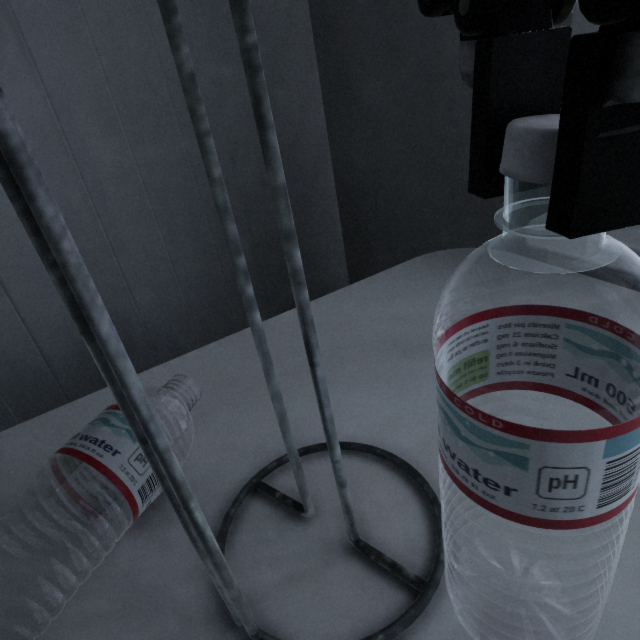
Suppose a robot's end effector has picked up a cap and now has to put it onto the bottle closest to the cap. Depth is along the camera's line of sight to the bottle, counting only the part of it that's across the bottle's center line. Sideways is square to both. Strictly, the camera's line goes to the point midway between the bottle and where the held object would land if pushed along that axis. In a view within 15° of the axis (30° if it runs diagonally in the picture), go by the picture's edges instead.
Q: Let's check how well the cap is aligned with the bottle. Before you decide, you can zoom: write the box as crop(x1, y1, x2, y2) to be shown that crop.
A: crop(400, 100, 640, 340)
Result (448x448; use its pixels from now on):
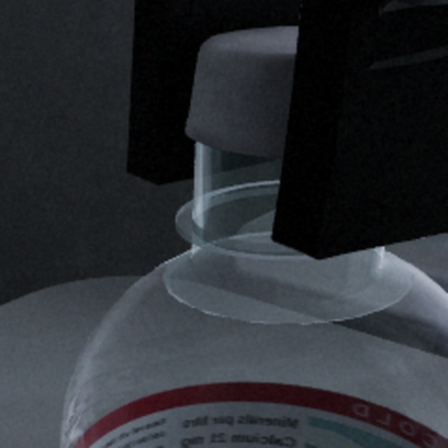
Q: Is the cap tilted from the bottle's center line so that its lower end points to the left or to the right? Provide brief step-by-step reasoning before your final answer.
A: Lower end at (298, 132)
10 mm back along its center line: (316, 49)
If it were straight, that would be at (306, 50)
The difference has a component of 9.1 px to the right
At about 9.22 px/mm, that's 9.1 / 9.22 = 1.0 mm
Its rear end leans asin(1.0 / 10) = 6° that way, so its lower end points to the left
Answer: left
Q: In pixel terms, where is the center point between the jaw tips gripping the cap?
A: (270, 201)
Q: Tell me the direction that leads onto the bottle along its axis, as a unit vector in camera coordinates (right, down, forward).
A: [0.16, 0.85, 0.50]
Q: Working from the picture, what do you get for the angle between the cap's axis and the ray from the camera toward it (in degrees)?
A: 78°
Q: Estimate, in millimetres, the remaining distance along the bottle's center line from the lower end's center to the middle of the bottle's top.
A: 10.5 mm
